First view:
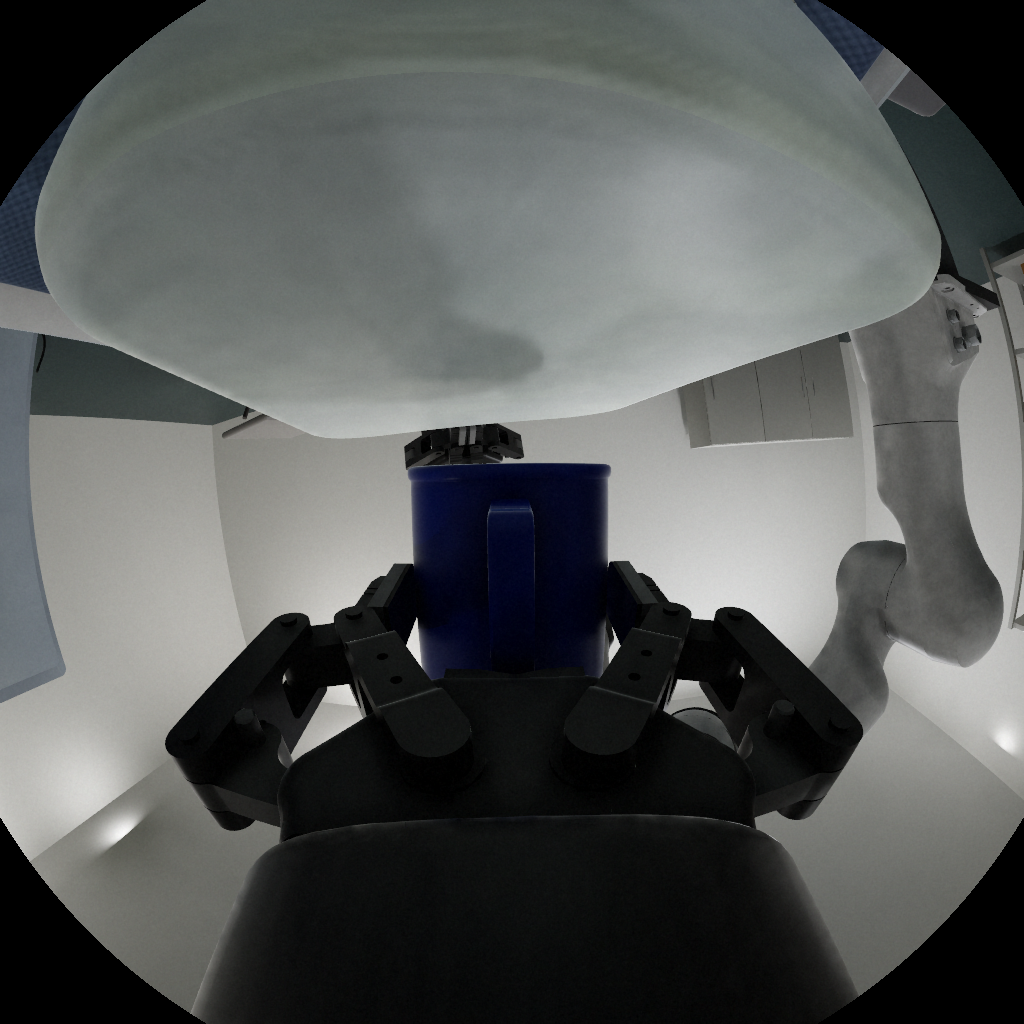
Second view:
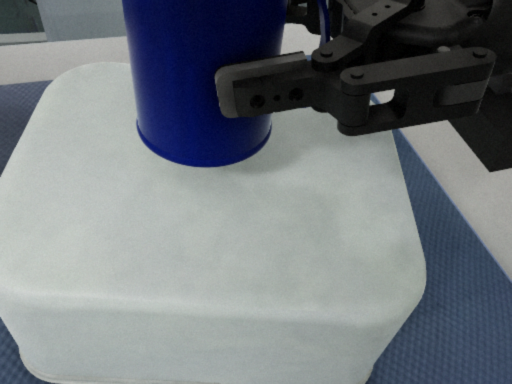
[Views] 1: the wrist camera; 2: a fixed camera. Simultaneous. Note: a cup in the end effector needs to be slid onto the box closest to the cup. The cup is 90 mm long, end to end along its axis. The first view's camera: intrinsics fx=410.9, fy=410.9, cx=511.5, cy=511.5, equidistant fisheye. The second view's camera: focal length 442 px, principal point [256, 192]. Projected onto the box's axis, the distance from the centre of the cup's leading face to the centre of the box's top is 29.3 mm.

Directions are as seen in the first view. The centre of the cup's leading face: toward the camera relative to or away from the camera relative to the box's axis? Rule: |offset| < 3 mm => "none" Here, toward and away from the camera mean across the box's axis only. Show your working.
The first view: leading end at [509, 465], box at [503, 381]
The second view: leading end at [205, 123], box at [216, 161]
Let g be the gap along the axis, d the offset away from the first view's camera, and s the offset to the right in the first view
s ≈ -1.3 mm
In the first view it looks 30.3 mm out along the axis: 0.97 g + 0.23 d = 30.3
In the second view it looks -7.6 mm across the axis (right is positive): -0.98 d + 0.18 s = -7.6
Solving: g = 29.5 mm, d = 7.5 mm
=> away

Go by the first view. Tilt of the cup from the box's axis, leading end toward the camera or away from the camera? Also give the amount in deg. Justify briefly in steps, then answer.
Leading end at [509, 465]
50 mm back along its center line: [511, 598]
If it were straight, that would be at [523, 598]
The difference has a component of 0.3 px away from the camera
At about 0.78 px/mm, that's 0.3 / 0.78 = 0.4 mm
Its rear end leans asin(0.4 / 50) = 0° that way
=> 0 degrees
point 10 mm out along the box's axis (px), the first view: [506, 409]
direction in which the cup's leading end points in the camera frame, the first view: [-0.01, -1.00, -0.10]
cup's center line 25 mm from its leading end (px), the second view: [205, 84]
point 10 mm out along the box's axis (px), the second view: [217, 149]
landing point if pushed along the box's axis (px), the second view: [204, 160]
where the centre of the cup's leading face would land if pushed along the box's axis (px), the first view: [500, 386]
